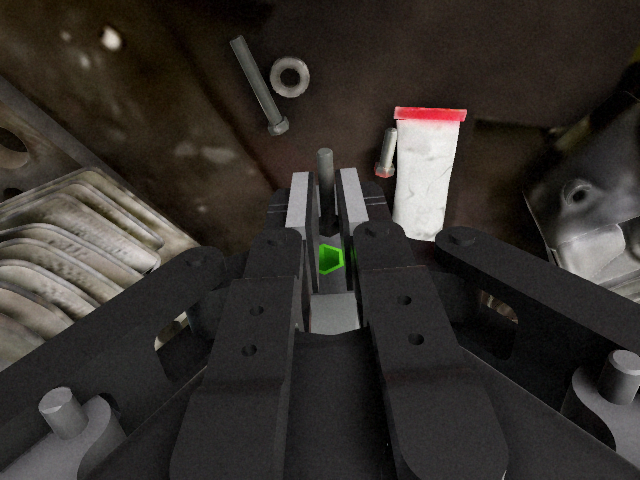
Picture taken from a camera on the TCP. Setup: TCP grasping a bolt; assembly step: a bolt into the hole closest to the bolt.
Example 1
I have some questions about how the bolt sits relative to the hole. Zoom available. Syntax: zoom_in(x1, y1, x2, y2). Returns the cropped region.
zoom_in(190, 140, 400, 350)
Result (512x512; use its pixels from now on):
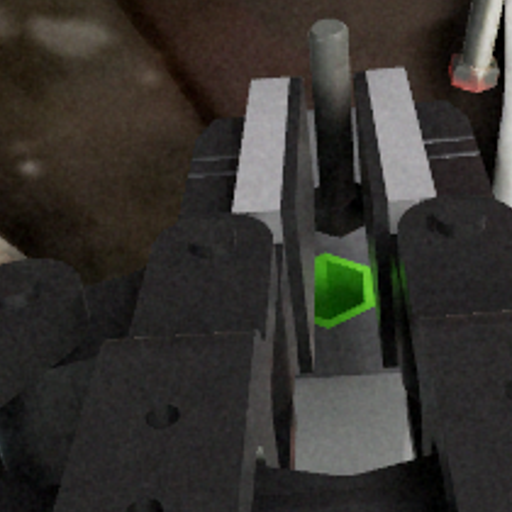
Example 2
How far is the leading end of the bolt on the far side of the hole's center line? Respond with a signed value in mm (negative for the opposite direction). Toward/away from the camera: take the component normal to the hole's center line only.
-3.9
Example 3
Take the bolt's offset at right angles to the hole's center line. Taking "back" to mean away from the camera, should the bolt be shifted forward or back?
back
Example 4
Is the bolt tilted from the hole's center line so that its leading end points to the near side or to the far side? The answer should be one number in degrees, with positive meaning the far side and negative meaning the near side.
-6
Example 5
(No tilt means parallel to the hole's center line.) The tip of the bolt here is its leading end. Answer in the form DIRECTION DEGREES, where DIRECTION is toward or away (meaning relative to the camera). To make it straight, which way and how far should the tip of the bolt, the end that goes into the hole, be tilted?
away 6
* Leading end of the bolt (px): [339, 220]
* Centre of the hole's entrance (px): [327, 289]
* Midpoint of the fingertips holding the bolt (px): [334, 162]
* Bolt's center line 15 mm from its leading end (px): [332, 129]
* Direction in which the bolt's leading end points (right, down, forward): [0.07, 0.79, 0.61]
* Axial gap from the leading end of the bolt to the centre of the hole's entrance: 17.8 mm
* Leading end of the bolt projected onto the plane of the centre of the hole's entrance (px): [344, 306]
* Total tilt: 6°
